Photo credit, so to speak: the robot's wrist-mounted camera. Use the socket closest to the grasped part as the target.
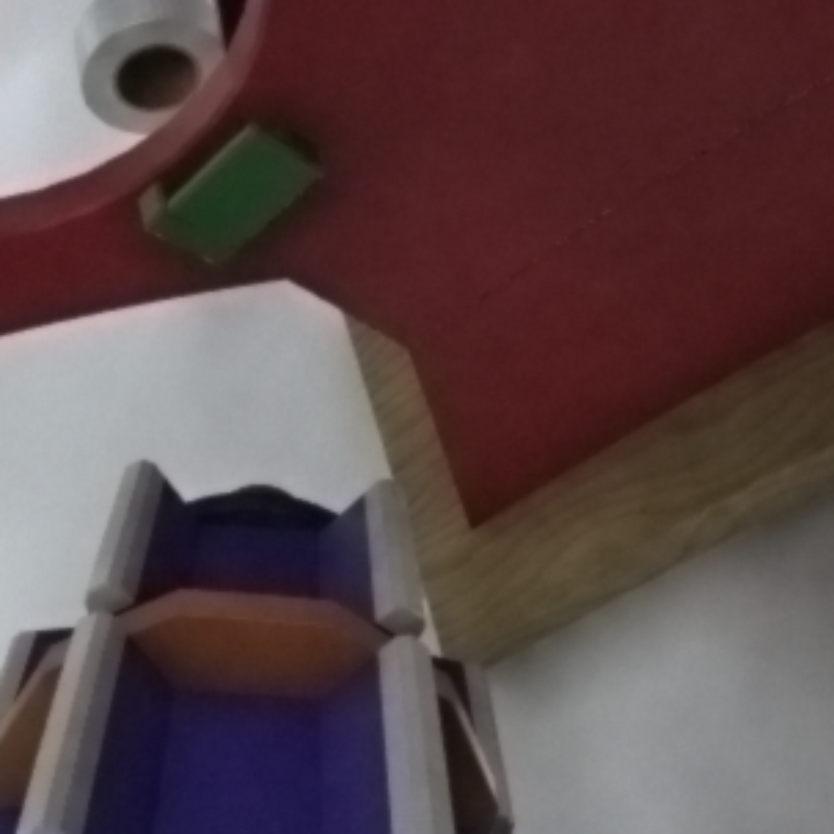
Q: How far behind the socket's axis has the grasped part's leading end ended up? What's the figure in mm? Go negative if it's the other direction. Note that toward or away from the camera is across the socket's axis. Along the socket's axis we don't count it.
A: -1
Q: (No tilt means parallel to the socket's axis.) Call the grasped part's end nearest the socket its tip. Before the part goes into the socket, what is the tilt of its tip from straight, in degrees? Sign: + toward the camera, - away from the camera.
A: -29°
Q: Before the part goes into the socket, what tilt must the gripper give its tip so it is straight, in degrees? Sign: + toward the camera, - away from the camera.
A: +29°
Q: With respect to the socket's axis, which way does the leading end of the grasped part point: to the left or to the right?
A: Right
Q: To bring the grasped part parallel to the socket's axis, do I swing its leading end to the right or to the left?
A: Left
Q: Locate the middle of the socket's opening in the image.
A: (157, 78)
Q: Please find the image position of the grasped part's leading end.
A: (259, 525)
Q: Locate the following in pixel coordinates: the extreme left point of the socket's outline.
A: (117, 87)
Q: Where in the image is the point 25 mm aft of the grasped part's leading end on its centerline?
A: (254, 590)
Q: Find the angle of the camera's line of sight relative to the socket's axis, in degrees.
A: 32
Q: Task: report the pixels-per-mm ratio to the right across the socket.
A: 4.0
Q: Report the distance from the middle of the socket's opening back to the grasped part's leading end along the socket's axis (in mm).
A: 160
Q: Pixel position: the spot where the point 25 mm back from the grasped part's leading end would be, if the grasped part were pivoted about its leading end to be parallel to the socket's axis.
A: (284, 637)
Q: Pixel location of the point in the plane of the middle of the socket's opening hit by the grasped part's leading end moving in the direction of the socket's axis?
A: (155, 77)
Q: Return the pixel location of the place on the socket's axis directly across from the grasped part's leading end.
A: (262, 527)
